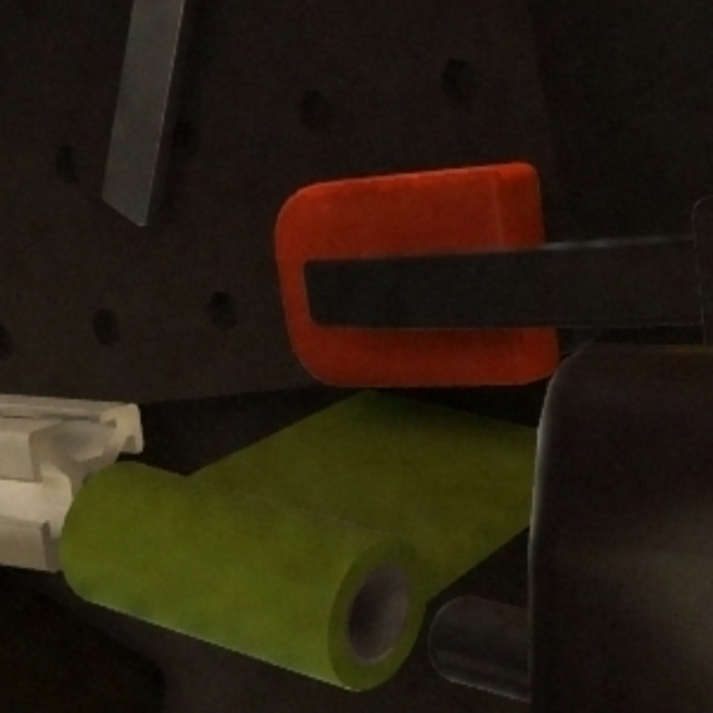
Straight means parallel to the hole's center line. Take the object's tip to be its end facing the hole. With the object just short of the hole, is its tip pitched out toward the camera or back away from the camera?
Back away from the camera

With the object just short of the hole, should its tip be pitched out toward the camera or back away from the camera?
Out toward the camera

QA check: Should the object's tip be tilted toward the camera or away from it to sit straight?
The tip should be tilted 5° toward the camera.

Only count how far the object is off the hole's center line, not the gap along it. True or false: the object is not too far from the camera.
False

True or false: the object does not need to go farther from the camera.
True
